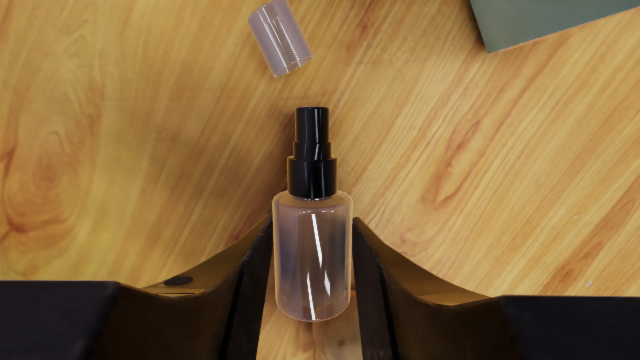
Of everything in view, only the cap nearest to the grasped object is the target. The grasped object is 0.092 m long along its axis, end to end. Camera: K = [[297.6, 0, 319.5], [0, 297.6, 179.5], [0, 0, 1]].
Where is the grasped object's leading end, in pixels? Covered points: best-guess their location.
[312, 107]
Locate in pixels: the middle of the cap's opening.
[293, 66]
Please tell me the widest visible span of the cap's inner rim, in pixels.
41
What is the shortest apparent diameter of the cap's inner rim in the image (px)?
6
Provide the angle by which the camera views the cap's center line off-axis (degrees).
82
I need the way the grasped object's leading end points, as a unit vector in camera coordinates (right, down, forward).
[0.00, -0.98, -0.22]
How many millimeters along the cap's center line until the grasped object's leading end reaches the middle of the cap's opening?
18.7 mm
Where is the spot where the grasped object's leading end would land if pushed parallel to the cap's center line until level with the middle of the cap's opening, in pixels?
[292, 65]
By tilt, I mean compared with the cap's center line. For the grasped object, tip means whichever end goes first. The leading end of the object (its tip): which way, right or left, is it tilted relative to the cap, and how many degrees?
Right, 26°
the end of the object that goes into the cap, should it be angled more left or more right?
left
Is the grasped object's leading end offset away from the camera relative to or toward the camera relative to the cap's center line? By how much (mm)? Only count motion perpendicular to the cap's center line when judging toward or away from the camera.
Can't tell exactly from this view: somewhere between 13.0 mm toward and 1.0 mm toward. I'd look again from closer, or from another side.
